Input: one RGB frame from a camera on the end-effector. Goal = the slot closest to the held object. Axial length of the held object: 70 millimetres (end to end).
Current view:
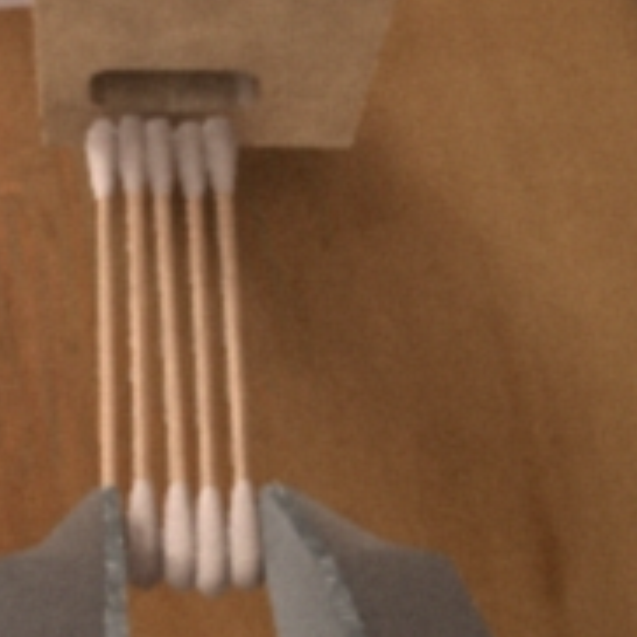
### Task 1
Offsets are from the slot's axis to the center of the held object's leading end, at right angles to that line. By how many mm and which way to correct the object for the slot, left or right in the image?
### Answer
2.0 mm right

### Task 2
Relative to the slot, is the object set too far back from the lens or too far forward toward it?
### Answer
Too far back from the lens, 5.0 mm.
